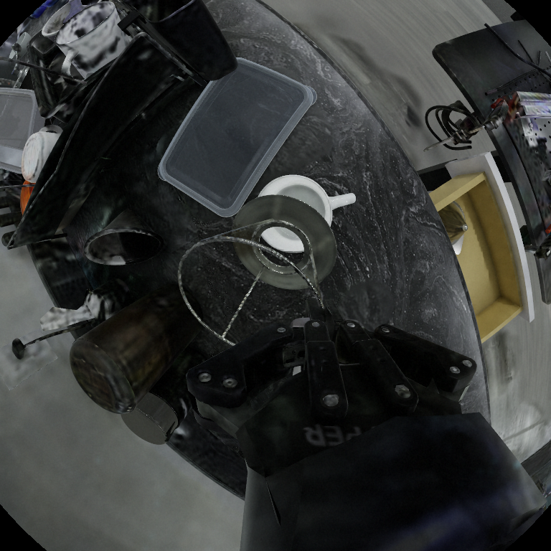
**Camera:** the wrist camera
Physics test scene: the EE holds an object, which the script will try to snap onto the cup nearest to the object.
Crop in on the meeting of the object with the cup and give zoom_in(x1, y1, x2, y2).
zoom_in(190, 160, 380, 350)
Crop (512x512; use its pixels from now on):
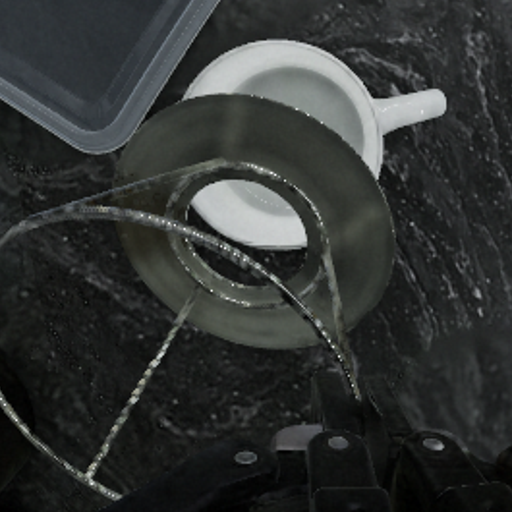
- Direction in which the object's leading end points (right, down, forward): [0.33, -0.61, 0.72]
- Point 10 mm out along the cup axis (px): (273, 146)
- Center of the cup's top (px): (276, 145)
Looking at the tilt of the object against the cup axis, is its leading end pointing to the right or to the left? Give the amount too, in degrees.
Right, 11.5°
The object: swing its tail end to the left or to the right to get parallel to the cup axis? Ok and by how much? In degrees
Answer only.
Right, 11.5°
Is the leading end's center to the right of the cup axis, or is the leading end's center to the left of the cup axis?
Left
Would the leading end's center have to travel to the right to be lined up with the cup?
Yes
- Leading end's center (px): (245, 234)
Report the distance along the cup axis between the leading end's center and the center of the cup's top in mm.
Unclear when looking along the axis: probably 20 to 46 mm. A side view would help.
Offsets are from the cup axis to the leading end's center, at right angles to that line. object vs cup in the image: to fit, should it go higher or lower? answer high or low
high
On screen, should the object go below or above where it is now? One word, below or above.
above
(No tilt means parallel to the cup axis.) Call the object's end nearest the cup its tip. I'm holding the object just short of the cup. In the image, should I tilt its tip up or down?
Down
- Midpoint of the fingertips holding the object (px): (345, 408)
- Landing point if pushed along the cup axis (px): (254, 222)
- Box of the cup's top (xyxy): [171, 39, 383, 250]
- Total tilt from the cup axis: 25.5°
